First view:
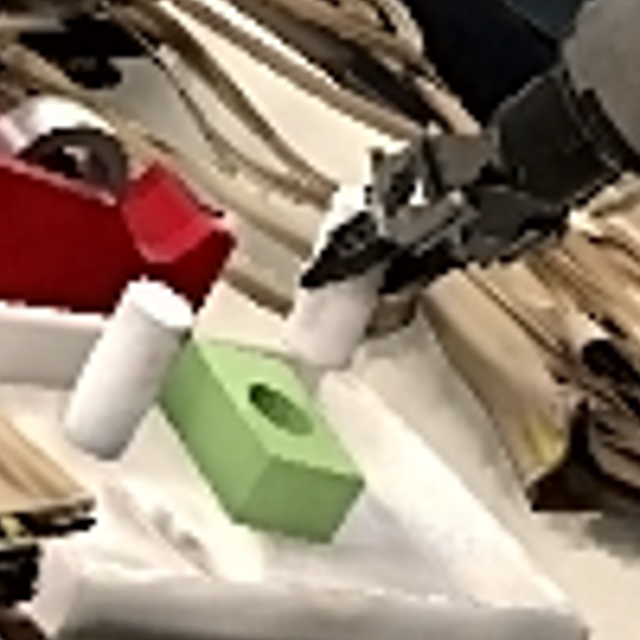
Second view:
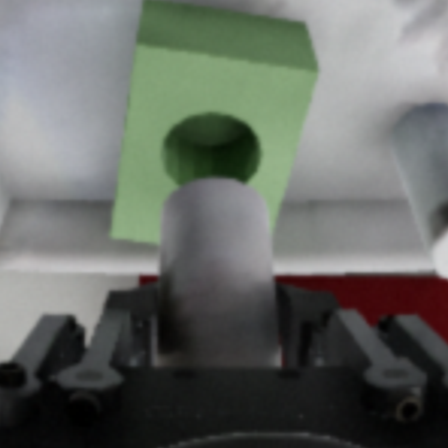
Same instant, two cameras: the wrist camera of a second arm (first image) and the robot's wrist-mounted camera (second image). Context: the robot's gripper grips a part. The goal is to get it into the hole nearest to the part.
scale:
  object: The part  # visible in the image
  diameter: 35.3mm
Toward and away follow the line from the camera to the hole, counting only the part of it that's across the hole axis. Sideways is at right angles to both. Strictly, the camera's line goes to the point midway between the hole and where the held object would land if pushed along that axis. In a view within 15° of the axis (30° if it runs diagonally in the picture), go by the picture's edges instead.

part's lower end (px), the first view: (315, 354)
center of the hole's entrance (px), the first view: (280, 410)
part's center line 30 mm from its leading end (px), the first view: (337, 296)
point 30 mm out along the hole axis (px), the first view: (309, 359)
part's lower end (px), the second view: (214, 209)
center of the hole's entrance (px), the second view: (211, 155)
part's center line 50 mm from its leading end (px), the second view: (217, 337)
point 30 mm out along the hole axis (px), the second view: (212, 206)
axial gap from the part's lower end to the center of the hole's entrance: 34.8 mm
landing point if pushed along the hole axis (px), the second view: (213, 149)
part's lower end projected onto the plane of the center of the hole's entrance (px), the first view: (282, 413)
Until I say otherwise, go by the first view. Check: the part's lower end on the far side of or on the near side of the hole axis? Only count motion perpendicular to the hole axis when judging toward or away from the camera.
near side
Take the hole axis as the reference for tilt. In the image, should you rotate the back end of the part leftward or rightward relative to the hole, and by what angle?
Rightward, 8°
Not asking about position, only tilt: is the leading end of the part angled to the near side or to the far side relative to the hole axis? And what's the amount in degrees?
near side, 5 degrees
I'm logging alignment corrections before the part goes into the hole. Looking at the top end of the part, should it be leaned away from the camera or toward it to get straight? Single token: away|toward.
toward
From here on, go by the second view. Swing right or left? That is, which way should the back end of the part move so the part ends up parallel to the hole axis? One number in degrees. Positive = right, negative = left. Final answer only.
0
